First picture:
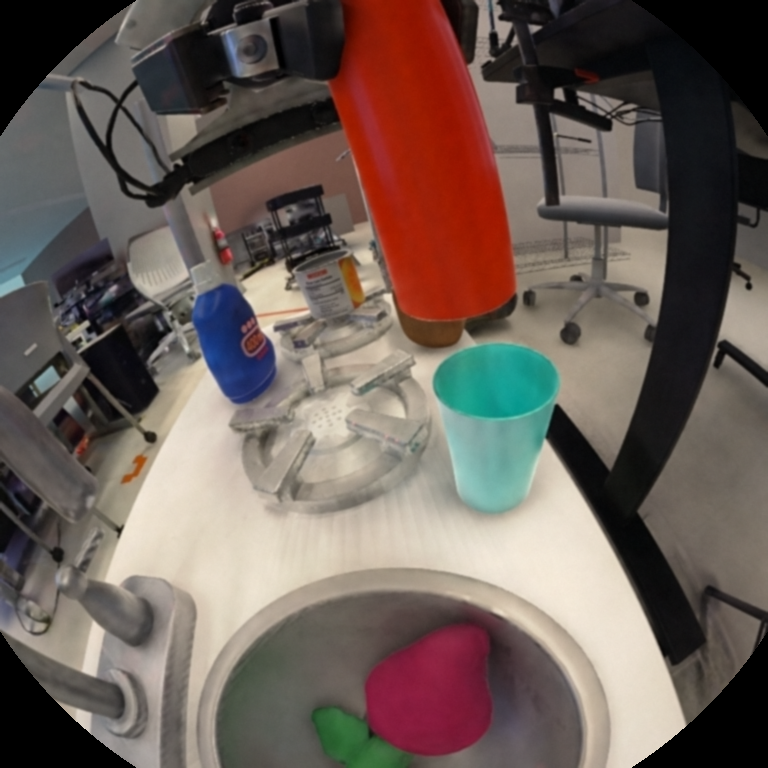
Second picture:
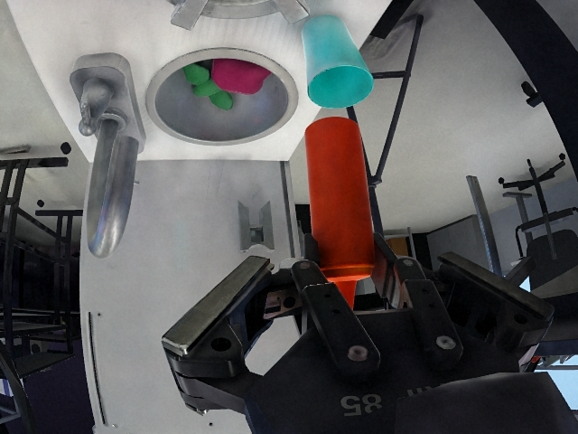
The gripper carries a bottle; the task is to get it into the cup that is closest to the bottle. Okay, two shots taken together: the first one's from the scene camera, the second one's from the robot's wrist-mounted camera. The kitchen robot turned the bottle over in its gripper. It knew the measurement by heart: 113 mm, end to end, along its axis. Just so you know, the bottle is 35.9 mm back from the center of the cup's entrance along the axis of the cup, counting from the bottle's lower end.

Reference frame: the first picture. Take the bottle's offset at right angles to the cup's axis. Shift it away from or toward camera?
Away
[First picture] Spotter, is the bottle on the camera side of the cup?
Yes
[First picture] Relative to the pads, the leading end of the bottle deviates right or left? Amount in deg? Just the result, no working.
left, 2 degrees
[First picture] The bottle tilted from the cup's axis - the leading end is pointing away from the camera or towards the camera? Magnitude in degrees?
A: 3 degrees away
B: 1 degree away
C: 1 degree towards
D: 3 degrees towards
A
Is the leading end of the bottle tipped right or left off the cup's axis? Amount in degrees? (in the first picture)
right, 3 degrees
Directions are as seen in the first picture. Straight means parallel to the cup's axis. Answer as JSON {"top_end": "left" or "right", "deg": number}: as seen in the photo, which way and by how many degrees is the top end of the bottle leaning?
{"top_end": "left", "deg": 3}
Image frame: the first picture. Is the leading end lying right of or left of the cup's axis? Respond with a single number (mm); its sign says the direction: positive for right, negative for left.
-11
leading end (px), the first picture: [457, 293]
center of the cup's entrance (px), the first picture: [496, 375]
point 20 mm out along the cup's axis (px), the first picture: [494, 326]
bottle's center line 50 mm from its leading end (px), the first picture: [414, 123]
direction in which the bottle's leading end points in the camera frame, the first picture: [0.28, 0.76, 0.59]
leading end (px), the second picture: [332, 131]
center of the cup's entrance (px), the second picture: [341, 88]
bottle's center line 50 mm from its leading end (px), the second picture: [339, 205]
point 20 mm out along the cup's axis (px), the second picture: [347, 110]
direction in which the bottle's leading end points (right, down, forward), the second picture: [-0.03, -0.96, 0.27]
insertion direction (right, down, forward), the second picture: [-0.11, -0.95, 0.28]
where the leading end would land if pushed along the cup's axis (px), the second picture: [322, 89]
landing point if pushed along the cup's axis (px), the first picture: [467, 389]
